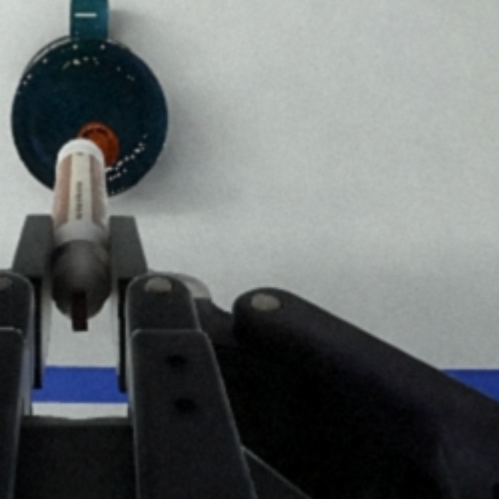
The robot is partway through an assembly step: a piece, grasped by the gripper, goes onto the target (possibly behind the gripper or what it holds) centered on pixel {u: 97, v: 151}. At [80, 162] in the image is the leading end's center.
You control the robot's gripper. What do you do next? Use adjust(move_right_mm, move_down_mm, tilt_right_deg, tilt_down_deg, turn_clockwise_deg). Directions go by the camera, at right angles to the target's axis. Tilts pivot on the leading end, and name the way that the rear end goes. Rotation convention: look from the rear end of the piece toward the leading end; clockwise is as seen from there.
adjust(7.1, -2.3, 1, -5, 0)
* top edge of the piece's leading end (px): [80, 138]
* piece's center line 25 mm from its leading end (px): [80, 183]
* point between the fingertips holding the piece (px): [80, 255]
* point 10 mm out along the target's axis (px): [98, 156]
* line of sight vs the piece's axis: 16°

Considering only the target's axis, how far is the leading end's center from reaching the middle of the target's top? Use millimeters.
Unclear from nearly end-on: roughly 0 to 15 mm. A look from the side would settle it.
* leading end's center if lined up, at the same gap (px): [98, 156]
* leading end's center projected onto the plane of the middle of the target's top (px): [80, 157]
